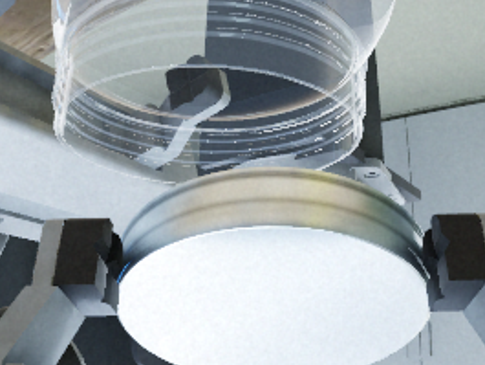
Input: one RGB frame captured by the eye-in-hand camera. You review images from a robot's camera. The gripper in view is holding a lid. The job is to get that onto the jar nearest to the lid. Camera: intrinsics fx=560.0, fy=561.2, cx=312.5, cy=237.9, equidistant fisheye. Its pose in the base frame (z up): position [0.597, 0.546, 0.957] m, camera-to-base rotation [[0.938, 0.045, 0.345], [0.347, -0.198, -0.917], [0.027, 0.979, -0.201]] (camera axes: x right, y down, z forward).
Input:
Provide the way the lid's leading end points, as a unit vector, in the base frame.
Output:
[0.13, -0.40, -0.91]

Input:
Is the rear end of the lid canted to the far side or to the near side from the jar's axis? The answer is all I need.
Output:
Near side

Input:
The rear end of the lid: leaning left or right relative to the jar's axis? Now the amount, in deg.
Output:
2 degrees left

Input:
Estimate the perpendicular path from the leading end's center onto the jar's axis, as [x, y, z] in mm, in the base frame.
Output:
[-21.2, 16.6, 0.0]

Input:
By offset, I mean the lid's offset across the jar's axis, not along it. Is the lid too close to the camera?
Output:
No.

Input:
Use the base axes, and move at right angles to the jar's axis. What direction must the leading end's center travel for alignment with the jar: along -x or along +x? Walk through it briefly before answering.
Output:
Move right ≈ -16.9 mm, along [0.97, 0.23, 0.00]
Move to the far side ≈ -21.0 mm, along [0.23, -0.97, 0.00]
x: -16.9 × 0.97 + -21.0 × 0.23 = -21.2 mm
Final answer: -x

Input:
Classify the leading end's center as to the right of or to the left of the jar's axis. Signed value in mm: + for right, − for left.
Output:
16.9

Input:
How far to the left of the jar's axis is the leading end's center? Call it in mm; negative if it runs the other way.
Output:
-16.9

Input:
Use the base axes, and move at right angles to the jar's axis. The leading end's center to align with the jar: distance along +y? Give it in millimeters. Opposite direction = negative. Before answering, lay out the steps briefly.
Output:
Move right ≈ -16.9 mm, along [0.97, 0.23, 0.00]
Move to the far side ≈ -21.0 mm, along [0.23, -0.97, 0.00]
y: -16.9 × 0.23 + -21.0 × -0.97 = 16.5 mm
Final answer: 16.5

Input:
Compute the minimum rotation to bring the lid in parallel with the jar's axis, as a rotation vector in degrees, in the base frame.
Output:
[24, 8, 0]
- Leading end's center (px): [273, 273]
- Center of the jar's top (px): [208, 140]
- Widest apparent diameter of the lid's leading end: 309 px
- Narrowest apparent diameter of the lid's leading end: 177 px
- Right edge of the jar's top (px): [361, 142]
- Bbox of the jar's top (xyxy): [55, 64, 363, 185]
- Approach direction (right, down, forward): [-0.03, -0.98, 0.20]
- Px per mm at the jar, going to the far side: 1.5
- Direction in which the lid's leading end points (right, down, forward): [-0.04, -0.80, 0.60]
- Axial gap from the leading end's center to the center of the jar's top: 30.0 mm
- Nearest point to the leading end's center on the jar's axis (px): [205, 261]
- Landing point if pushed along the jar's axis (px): [271, 168]
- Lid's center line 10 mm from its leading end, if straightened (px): [273, 310]
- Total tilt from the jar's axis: 25 degrees
